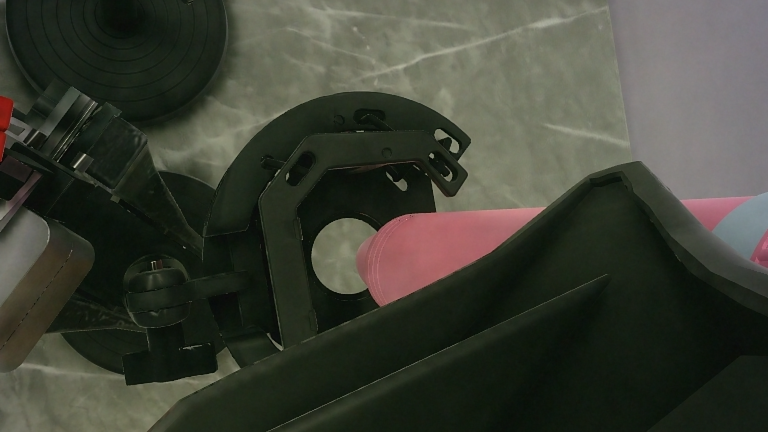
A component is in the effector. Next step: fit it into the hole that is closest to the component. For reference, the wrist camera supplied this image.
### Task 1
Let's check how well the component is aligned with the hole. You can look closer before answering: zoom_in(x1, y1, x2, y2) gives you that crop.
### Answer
zoom_in(280, 160, 490, 370)
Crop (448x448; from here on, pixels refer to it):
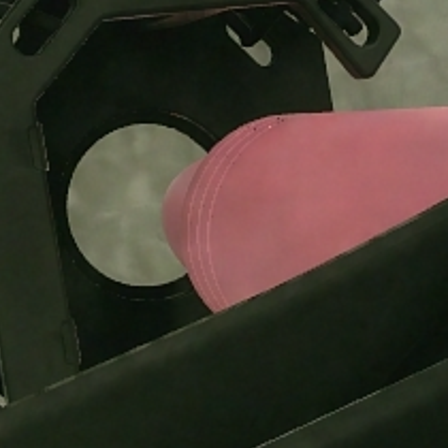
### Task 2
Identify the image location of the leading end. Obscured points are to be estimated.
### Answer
[206, 214]
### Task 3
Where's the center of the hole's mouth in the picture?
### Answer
[150, 204]
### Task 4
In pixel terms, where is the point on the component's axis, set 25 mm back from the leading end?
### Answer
[259, 223]
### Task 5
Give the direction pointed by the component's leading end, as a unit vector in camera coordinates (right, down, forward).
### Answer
[-0.32, 0.00, 0.95]
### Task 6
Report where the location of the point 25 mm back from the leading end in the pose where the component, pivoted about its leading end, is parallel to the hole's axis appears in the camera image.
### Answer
[257, 220]
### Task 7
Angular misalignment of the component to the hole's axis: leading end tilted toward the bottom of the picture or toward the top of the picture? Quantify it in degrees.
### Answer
up, 1 deg
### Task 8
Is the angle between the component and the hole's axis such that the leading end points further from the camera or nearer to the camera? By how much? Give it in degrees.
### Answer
nearer, 1 deg
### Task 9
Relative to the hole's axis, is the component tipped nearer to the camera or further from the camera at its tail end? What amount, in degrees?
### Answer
further, 1 deg
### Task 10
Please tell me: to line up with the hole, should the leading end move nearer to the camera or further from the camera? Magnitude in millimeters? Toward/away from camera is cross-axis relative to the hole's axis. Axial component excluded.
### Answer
nearer, 7 mm
